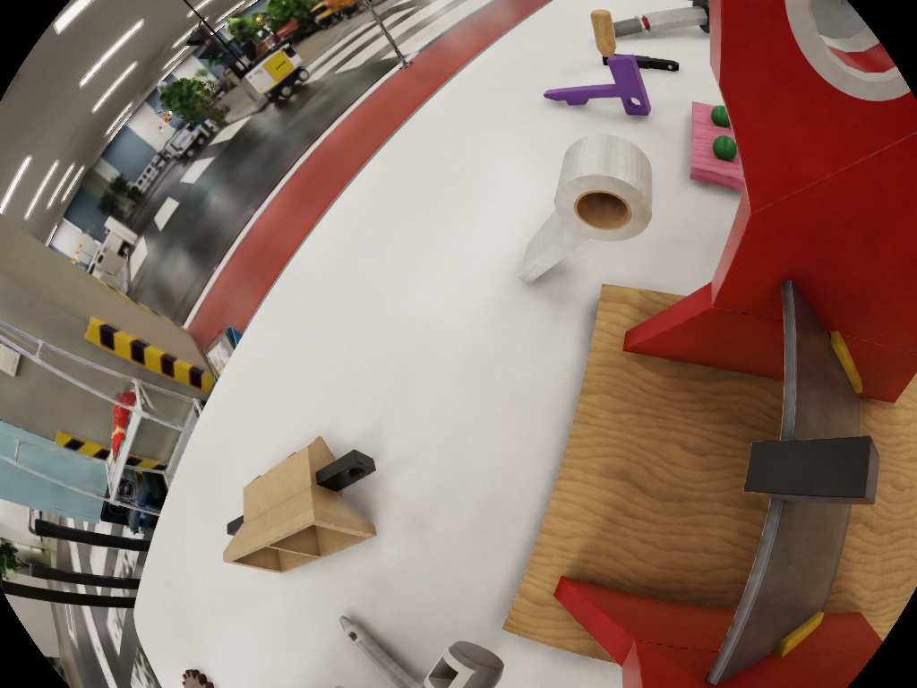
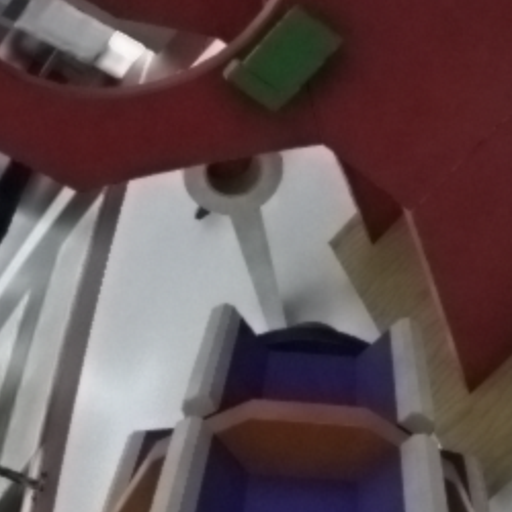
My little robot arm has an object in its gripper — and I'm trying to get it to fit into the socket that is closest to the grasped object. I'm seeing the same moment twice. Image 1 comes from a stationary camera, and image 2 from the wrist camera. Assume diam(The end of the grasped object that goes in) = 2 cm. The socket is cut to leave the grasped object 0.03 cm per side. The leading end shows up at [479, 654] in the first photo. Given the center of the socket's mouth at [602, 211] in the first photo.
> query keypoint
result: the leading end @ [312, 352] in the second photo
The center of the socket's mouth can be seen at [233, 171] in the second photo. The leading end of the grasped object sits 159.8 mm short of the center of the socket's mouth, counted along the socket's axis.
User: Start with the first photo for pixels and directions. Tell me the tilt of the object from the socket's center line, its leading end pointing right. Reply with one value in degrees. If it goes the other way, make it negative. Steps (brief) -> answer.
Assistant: Leading end at [479, 654]
10 mm back along its center line: [464, 677]
If it were straight, that would be at [469, 676]
The difference has a component of 4.3 px left
At about 3.17 px/mm, that's 4.3 / 3.17 = 1.4 mm
Its tail end leans asin(1.4 / 10) = 8° that way, so its leading end points right
=> 8
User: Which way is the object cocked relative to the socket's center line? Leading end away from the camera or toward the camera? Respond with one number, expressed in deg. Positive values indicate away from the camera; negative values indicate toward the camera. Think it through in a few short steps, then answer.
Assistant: If it were straight, the object would be seen about 120° from end-on
It's seen about 109° from end-on
Its tail end leans 120 - 109 = 11° toward the camera, so its leading end points away from the camera
=> 11
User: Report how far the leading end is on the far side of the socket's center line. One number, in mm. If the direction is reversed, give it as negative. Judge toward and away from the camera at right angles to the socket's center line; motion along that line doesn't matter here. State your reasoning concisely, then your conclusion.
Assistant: The first photo: leading end at [479, 654], socket at [602, 211]
The second photo: leading end at [312, 352], socket at [233, 171]
Let g be the gap along the axis, d the offset away from the first photo's camera, and s the offset to the right in the first photo
s ≈ 0.1 mm
In the first photo it looks 117.9 mm out along the axis: 0.74 g + 0.67 d = 117.9
In the second photo it looks 48.9 mm out along the axis: 0.31 g + 0.88 d - 0.35 s = 48.9
Solving: g = 160.0 mm, d = -0.8 mm
=> -0.8
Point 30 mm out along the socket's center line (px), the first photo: [593, 274]
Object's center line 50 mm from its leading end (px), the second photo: [303, 459]
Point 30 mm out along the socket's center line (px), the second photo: [243, 193]
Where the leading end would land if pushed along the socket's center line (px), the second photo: [232, 170]
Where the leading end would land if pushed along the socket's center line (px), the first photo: [602, 209]
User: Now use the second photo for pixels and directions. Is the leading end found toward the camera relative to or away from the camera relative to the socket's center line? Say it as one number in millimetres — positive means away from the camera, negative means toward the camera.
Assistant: -0.7
